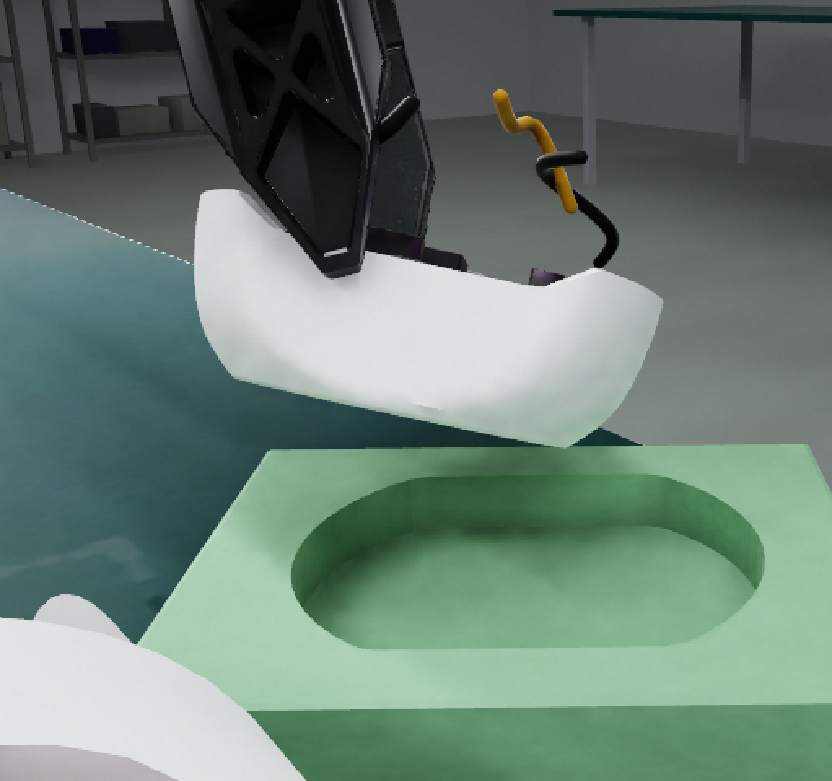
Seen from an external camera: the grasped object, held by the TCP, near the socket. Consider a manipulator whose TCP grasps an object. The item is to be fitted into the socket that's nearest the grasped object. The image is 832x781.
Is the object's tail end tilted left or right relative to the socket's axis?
Right
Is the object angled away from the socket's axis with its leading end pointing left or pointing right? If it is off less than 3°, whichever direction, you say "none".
Left
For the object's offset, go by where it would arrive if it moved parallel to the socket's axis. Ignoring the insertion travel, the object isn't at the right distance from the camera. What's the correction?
Bring it closer to the camera.
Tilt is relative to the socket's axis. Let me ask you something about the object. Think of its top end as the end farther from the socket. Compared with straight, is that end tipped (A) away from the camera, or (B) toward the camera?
A
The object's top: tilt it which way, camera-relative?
Toward the camera.
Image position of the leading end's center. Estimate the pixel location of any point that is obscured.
(403, 413)
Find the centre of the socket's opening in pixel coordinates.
(530, 548)
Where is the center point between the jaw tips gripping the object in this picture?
(373, 296)
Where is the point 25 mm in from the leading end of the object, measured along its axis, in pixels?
(433, 275)
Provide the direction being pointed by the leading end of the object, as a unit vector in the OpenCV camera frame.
[-0.21, 0.98, -0.04]
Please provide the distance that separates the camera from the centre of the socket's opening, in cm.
21.7 cm
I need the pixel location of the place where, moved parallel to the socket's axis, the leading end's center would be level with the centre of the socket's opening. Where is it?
(409, 523)
